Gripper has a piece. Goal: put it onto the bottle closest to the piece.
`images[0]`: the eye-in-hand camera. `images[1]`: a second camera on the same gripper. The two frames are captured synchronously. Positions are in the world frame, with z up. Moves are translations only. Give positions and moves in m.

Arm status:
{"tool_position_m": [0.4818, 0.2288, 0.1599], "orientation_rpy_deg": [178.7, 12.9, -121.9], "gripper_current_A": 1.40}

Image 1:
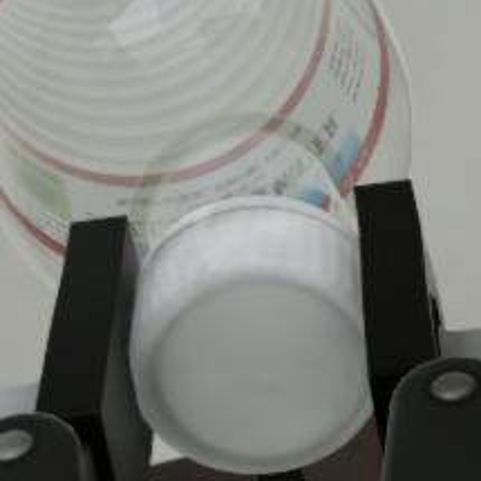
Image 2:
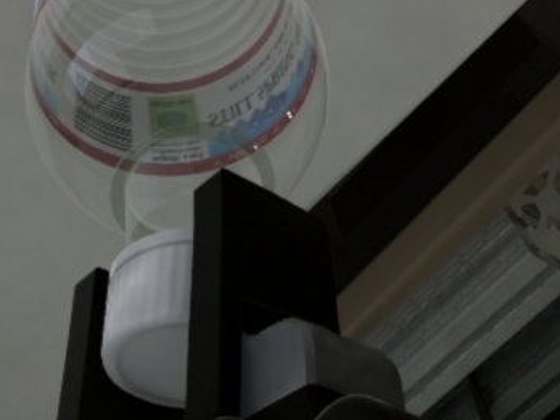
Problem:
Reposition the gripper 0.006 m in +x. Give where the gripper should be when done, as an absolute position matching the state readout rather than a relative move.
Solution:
[0.4878, 0.2288, 0.1599]

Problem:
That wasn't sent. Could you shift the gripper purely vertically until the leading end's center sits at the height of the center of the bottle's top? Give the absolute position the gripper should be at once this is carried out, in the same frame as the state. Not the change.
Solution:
[0.4818, 0.2288, 0.1416]

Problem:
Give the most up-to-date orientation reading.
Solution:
[178.7, 12.9, -121.9]
